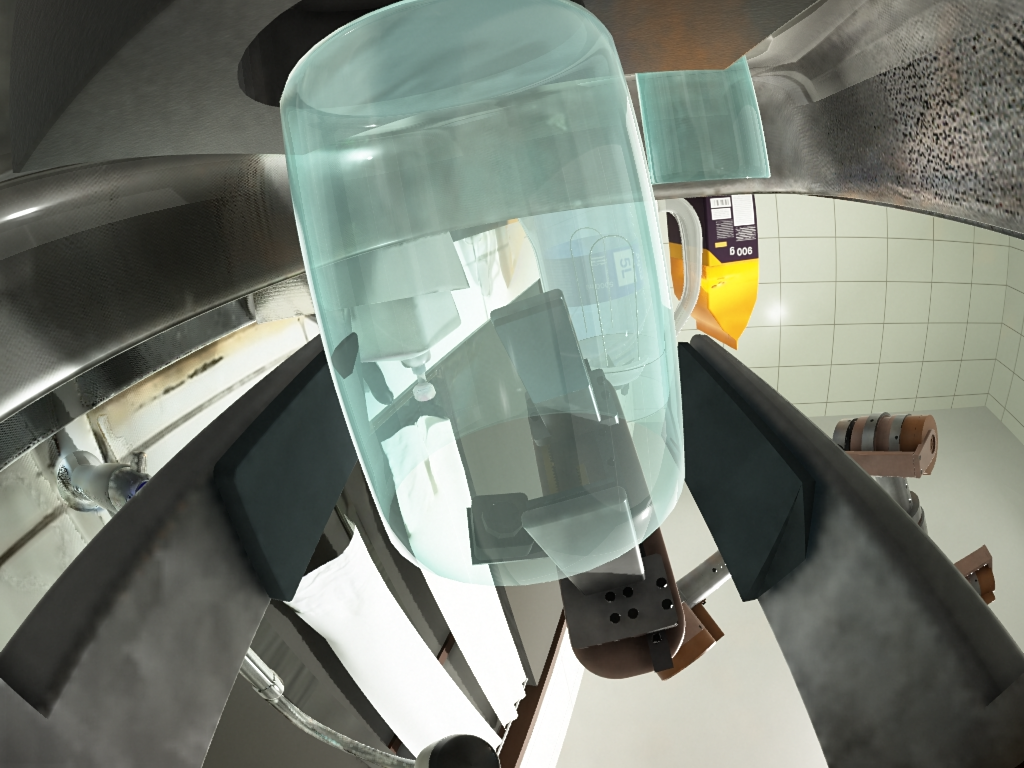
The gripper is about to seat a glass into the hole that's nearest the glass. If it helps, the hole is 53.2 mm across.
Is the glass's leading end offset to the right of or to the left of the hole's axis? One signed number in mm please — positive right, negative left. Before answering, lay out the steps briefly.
Leading end at (444, 66), hole at (412, 50)
Gap along the axis ≈ 3.9 mm
Pushed straight in, it lands at (440, 45)
Its miss has a component of 28.6 px right
Scale that way ≈ 6.51 px/mm
Offset = 28.6 / 6.51 = 4.4 mm
So: +4.4

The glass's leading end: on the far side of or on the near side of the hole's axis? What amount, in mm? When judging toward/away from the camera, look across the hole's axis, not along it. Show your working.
Leading end at (444, 66), hole at (412, 50)
Gap along the axis ≈ 3.9 mm
Pushed straight in, it lands at (440, 45)
Its miss has a component of 1.1 px to the far side
Scale that way ≈ 2.22 px/mm
Offset = 1.1 / 2.22 = 0.5 mm
So: 0.5 mm to the far side

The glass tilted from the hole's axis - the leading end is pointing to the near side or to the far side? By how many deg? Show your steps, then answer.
Leading end at (444, 66)
50 mm back along its center line: (507, 367)
If it were straight, that would be at (505, 363)
The difference has a component of 5.7 px to the near side
At about 2.1 px/mm, that's 5.7 / 2.1 = 2.7 mm
Its rear end leans asin(2.7 / 50) = 3° that way, so its leading end points to the far side
So: 3 degrees to the far side
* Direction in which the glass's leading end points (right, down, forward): [-0.19, -0.92, -0.34]
